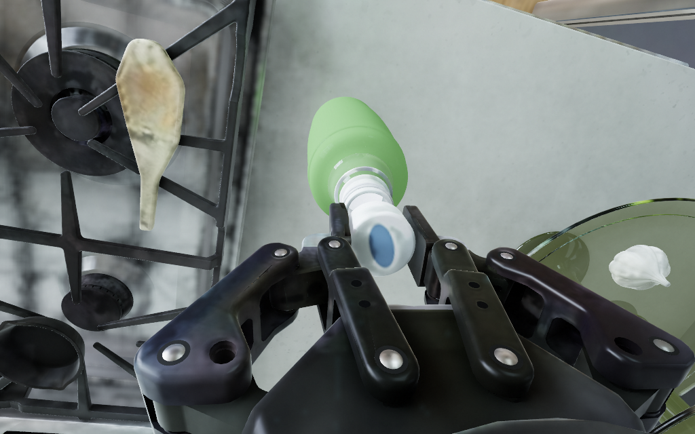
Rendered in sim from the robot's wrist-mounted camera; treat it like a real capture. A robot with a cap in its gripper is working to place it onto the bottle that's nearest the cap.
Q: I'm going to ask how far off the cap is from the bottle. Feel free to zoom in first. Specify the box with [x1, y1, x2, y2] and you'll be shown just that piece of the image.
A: [310, 170, 440, 300]
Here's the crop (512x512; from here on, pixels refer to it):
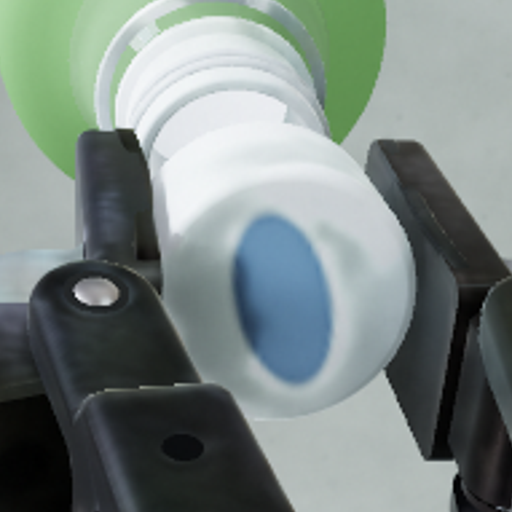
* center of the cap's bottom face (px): (256, 243)
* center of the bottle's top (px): (232, 169)
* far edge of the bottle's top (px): (258, 252)
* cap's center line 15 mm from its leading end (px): (280, 293)
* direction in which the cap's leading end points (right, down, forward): [-0.10, -0.32, 0.94]
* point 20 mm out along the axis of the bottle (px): (255, 241)
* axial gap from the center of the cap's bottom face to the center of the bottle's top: 20.9 mm
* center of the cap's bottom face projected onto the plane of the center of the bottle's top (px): (232, 168)
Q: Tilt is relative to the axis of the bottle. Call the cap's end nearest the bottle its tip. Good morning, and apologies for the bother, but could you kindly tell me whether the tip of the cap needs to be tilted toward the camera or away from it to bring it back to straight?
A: Toward
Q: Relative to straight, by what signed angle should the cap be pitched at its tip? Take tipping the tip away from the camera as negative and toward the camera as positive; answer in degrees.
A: +7°
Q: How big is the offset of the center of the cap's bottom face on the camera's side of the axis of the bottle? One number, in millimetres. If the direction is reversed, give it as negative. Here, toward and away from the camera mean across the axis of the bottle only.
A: 0.2
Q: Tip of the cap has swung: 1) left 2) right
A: 1
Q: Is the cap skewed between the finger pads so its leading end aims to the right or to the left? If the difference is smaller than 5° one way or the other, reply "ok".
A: ok
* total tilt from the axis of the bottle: 7°
